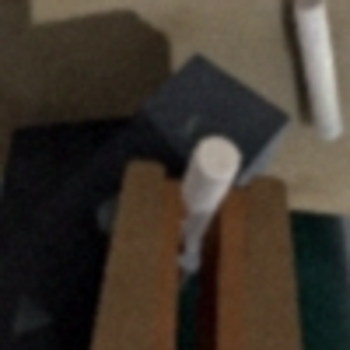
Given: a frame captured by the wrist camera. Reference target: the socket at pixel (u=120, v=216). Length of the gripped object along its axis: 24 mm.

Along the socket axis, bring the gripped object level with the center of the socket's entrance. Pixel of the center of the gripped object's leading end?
(182, 239)
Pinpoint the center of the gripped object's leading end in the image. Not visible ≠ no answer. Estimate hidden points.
(183, 236)
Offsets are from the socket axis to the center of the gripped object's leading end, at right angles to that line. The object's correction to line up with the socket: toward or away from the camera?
Away
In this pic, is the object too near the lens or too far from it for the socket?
Too near
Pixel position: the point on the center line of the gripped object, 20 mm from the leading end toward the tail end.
(211, 170)
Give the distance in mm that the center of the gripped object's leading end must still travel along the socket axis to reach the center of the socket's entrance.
0.7 mm
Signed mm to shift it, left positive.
8.4 mm
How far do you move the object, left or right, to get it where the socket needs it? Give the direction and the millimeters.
8.4 mm left
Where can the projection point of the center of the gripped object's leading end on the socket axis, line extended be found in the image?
(121, 214)
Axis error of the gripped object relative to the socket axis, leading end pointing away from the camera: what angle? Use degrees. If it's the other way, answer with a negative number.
4
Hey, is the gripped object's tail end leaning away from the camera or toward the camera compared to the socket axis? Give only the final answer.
toward
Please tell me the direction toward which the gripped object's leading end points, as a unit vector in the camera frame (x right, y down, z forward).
[-0.11, 0.41, 0.90]
